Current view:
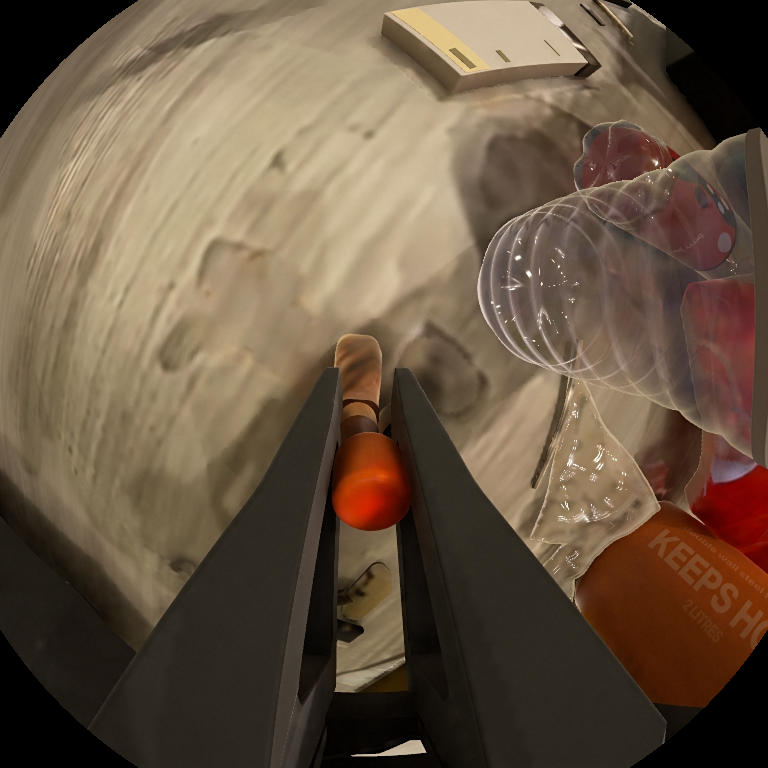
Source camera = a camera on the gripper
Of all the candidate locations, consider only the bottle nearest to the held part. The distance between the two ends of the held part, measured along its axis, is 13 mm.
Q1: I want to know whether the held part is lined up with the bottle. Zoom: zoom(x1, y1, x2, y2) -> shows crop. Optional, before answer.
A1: zoom(270, 380, 440, 550)
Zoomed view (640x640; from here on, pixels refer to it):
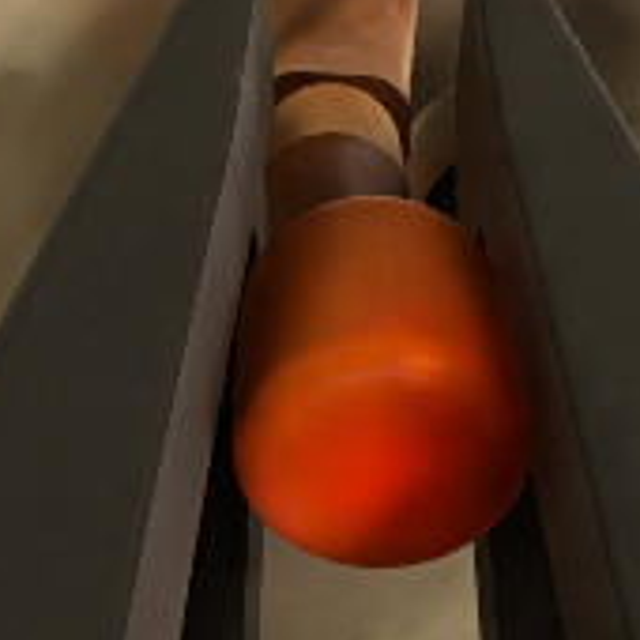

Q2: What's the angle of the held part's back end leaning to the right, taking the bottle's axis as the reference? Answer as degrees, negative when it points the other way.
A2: -1

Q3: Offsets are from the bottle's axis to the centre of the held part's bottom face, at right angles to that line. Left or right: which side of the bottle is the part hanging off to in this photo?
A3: right

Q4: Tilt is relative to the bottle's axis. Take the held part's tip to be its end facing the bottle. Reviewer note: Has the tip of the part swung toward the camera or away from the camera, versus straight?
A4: The tip has swung 2° toward the camera.

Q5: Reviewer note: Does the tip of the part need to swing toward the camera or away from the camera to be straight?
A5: The tip needs to swing 2° away from the camera.

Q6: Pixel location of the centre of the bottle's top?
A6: [332, 206]

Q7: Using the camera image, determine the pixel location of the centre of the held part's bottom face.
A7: [371, 302]

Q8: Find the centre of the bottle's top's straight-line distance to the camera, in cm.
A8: 6.9 cm

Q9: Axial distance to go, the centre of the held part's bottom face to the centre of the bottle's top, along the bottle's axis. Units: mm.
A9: 12.4 mm

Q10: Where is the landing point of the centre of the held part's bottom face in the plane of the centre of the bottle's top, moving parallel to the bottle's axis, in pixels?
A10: [360, 203]

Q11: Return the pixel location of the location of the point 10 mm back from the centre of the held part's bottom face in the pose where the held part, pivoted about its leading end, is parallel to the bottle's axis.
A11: [385, 415]
